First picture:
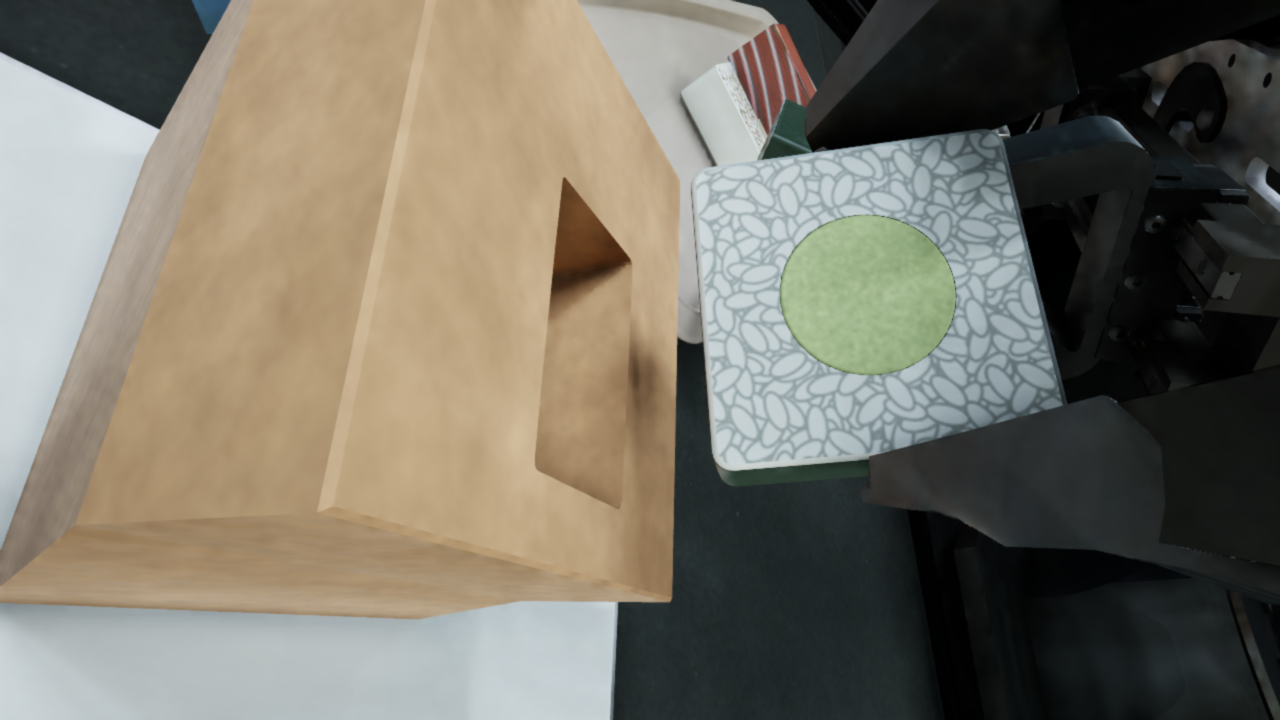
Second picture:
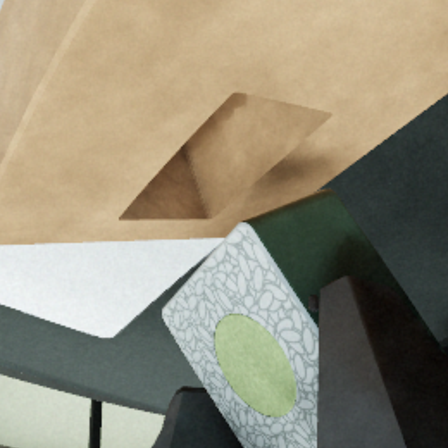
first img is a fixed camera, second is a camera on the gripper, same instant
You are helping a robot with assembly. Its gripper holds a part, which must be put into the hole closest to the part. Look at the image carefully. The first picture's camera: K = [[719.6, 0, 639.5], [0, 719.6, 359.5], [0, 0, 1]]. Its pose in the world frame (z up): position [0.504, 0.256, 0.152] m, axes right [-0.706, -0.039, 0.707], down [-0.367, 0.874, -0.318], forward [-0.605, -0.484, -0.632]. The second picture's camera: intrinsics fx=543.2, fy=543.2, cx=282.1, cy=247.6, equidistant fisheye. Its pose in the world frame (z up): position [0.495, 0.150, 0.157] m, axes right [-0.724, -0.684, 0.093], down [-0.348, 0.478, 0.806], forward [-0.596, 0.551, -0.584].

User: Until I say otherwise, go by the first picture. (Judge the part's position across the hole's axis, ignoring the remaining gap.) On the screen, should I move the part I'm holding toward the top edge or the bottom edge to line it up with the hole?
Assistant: top
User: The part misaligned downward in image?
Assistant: Yes
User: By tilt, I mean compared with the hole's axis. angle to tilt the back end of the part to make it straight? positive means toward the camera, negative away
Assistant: +14°
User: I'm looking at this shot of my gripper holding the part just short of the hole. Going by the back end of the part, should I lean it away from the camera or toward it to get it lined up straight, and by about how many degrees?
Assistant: Toward the camera, 14°
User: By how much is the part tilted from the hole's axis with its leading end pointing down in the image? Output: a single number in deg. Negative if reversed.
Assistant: -2
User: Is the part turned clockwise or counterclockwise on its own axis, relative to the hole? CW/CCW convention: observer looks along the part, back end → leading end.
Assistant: Counterclockwise
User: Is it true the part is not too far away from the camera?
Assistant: Yes
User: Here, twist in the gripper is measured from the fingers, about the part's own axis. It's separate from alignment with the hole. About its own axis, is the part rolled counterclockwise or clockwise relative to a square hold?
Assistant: Counterclockwise
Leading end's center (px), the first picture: (705, 336)
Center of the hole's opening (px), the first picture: (592, 346)
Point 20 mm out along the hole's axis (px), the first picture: (732, 327)
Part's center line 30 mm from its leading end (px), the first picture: (949, 313)
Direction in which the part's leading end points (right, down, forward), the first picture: [-0.99, 0.09, 0.13]
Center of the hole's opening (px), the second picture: (220, 168)
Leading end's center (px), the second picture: (237, 252)
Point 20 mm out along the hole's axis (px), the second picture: (254, 264)
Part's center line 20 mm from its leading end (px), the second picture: (298, 347)
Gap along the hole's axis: 16.8 mm
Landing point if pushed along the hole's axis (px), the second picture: (210, 171)
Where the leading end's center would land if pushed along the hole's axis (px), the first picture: (587, 352)
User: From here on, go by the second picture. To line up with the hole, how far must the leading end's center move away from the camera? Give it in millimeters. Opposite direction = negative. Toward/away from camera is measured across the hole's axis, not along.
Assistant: -0.1
